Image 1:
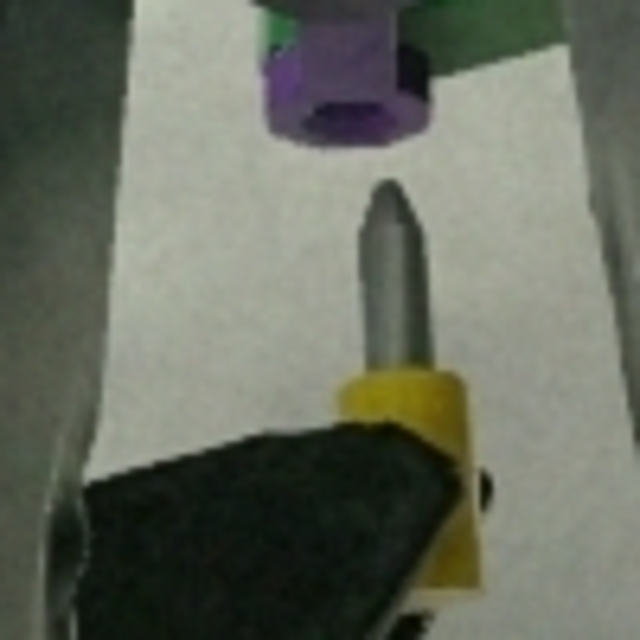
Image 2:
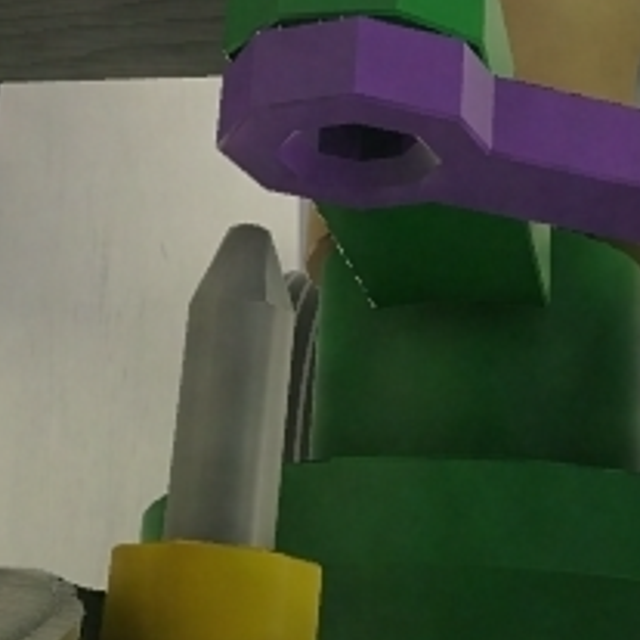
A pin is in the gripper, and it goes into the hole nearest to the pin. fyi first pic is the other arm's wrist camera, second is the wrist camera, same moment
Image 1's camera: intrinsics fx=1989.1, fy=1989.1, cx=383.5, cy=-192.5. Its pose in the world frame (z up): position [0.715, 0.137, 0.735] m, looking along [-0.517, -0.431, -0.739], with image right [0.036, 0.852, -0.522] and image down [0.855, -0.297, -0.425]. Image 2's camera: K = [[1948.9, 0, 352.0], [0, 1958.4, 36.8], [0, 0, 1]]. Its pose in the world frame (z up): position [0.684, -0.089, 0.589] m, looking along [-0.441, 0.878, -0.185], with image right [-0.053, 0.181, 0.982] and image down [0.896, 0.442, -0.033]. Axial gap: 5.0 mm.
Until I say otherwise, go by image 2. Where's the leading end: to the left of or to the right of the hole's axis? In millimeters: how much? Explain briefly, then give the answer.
Leading end at [249, 228], hole at [357, 156]
Gap along the axis ≈ 5.0 mm
Pushed straight in, it lands at [256, 159]
Its miss has a component of 101.0 px to the left
Scale that way ≈ 14.63 px/mm
Offset = 101.0 / 14.63 = 6.9 mm
=> 6.9 mm left
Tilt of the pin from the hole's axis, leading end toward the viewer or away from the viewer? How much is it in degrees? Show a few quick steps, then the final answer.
If it were straight, the pin would be seen about 70° from end-on
It's seen about 71° from end-on
Its back end leans 71 - 70 = 1° away from the viewer, so its leading end points toward the viewer
=> 1 degree toward
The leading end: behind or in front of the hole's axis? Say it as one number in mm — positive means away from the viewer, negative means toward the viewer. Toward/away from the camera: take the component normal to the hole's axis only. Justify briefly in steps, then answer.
Image 2: leading end at [249, 228], hole at [357, 156]
Image 1: leading end at [387, 182], hole at [348, 119]
Let g be the gap along the axis, d the offset away from image 2's camera, and s the offset to the right in image 2
s ≈ -6.9 mm
In image 2 it looks 5.3 mm out along the axis: 0.92 g + 0.38 d + 0.01 s = 5.3
In image 1 it looks 4.0 mm across the axis (right is positive): 0.95 d - 0.31 s = 4.0
Solving: g = 5.0 mm, d = 2.0 mm
=> 2.0
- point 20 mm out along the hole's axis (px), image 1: [355, 302]
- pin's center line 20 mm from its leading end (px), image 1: [401, 366]
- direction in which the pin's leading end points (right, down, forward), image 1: [-0.07, -0.86, 0.51]
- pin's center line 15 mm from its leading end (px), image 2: [227, 449]
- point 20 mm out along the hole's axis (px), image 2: [338, 448]
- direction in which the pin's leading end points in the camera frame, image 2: [0.08, -0.91, 0.42]
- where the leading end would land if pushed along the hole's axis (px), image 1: [385, 138]
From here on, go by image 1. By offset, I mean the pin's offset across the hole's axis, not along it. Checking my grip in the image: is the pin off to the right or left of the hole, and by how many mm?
Right, 3.9 mm
